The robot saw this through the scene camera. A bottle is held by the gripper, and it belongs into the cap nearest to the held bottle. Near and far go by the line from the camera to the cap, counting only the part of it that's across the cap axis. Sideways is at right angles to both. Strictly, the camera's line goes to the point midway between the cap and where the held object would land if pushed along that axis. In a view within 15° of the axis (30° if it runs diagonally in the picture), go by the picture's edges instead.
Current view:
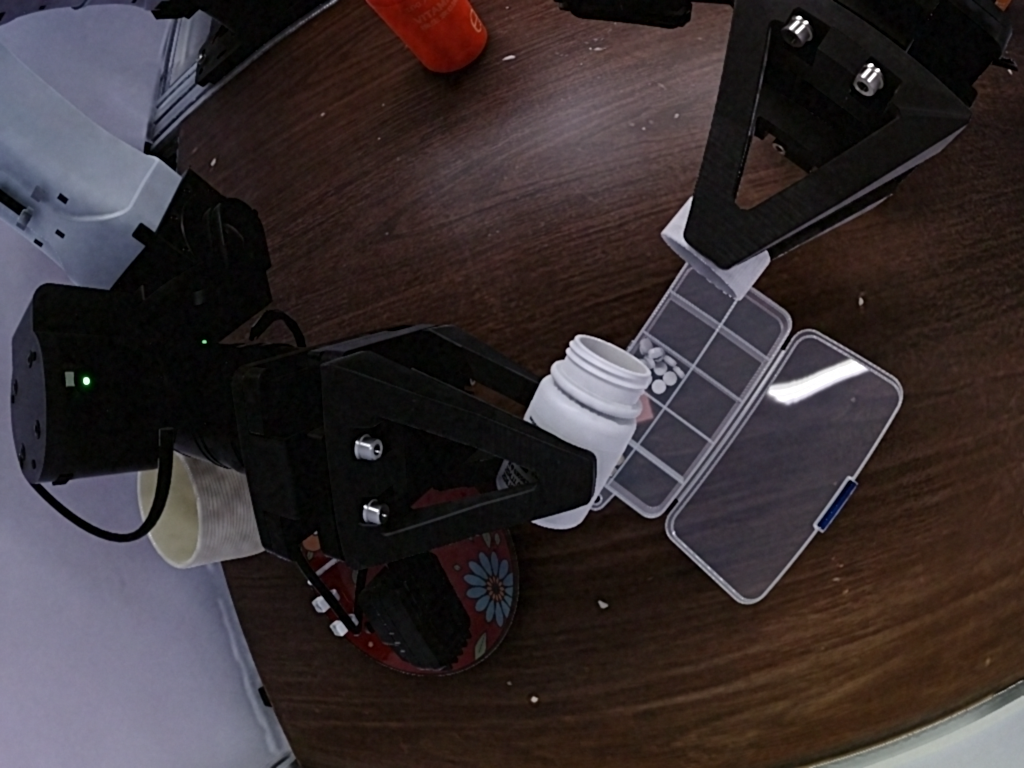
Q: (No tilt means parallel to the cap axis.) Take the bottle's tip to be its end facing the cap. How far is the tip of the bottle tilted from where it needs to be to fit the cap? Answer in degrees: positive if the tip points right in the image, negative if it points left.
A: -13°
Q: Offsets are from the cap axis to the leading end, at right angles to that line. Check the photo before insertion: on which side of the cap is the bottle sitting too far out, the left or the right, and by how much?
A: The left, 3.2 mm
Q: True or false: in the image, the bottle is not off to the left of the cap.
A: False
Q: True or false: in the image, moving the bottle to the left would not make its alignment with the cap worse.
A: False
